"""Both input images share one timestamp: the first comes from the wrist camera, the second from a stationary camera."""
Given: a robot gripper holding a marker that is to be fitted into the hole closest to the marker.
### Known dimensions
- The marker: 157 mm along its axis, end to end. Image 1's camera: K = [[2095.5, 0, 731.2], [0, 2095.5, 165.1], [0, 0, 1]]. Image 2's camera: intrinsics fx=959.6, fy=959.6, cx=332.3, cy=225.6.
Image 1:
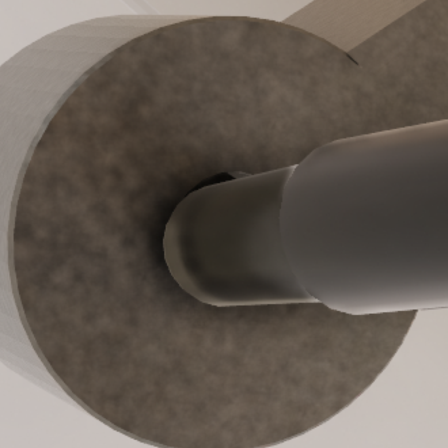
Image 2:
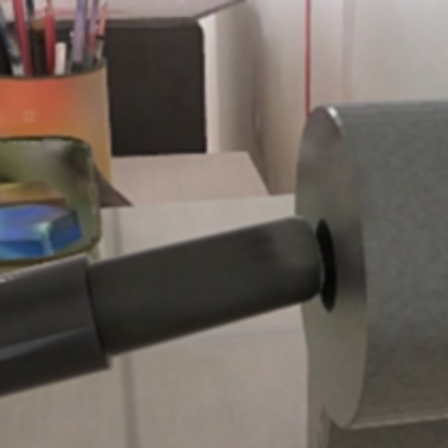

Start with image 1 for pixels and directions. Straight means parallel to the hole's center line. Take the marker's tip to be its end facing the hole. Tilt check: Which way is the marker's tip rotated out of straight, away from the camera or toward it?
The tip is rotated 4° toward the camera.
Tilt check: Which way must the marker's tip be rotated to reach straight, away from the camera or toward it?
The tip must be rotated 4° away from the camera.
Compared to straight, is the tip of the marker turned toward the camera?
Yes
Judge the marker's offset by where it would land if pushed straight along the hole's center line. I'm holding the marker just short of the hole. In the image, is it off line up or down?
down
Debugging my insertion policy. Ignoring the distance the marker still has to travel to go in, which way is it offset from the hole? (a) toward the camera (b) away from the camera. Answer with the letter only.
a
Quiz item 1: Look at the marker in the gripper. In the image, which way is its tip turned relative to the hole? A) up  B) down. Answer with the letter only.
B
